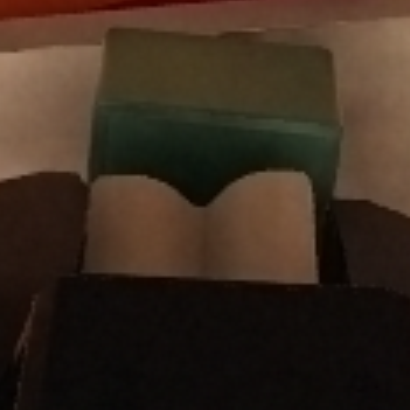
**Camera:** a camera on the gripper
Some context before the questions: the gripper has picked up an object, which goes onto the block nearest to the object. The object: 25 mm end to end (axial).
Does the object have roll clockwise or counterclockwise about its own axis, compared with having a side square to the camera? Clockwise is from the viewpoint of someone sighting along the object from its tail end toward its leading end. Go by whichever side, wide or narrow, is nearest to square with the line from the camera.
Counterclockwise
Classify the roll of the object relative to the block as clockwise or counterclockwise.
Counterclockwise
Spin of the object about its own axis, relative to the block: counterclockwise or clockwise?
Counterclockwise
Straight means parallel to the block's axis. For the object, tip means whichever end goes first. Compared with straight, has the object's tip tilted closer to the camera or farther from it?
Closer to the camera.
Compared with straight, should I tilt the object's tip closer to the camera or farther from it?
Farther from the camera.
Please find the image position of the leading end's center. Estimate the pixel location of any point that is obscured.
(203, 250)
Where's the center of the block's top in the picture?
(204, 227)
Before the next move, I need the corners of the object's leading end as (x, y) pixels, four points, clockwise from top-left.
(89, 168), (312, 165), (310, 327), (102, 328)
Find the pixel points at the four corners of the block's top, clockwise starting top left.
(94, 100), (343, 127), (309, 348), (72, 324)
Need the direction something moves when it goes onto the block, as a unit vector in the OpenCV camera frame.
[0.00, -0.34, 0.94]
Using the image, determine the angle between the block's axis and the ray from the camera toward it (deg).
25
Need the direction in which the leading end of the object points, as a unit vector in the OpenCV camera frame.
[0.01, -0.60, 0.80]
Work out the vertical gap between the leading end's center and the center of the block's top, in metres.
0.0068
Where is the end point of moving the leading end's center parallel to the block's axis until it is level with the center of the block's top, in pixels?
(203, 224)
